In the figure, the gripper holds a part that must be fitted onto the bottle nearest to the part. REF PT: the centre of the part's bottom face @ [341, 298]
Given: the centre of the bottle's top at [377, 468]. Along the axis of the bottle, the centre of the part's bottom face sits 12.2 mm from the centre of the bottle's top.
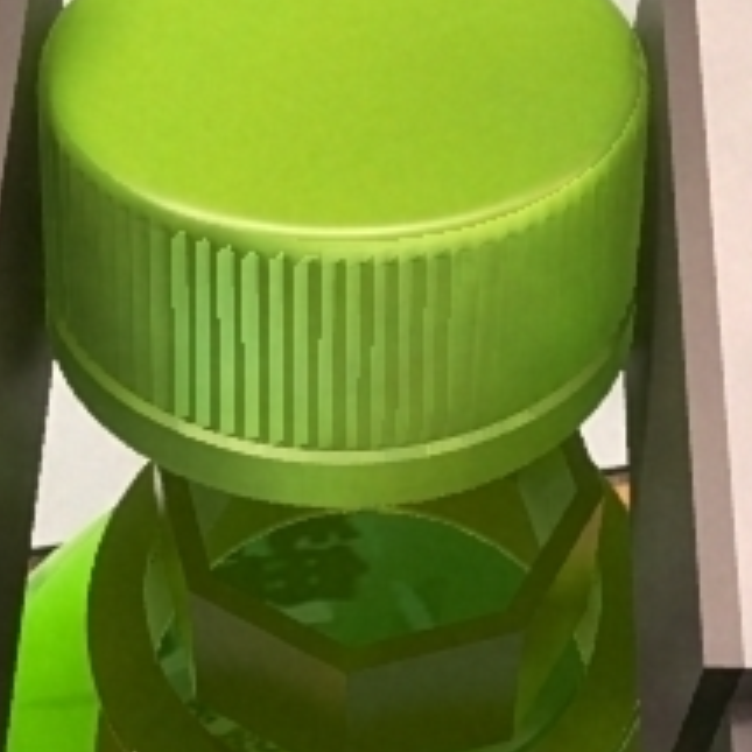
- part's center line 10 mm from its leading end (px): [343, 143]
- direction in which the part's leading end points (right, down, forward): [-0.02, 0.83, 0.56]
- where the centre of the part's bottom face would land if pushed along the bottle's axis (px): [340, 431]
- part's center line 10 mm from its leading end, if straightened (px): [342, 173]
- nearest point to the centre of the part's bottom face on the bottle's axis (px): [381, 335]

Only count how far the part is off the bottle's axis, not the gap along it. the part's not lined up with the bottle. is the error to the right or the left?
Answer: to the left

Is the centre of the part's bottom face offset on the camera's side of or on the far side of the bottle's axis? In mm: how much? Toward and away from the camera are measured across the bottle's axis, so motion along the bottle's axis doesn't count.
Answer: 2.3 mm to the far side

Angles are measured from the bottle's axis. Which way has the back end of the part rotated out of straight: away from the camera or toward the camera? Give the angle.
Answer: Away from the camera, 12°

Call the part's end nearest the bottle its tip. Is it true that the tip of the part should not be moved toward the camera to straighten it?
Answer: Yes
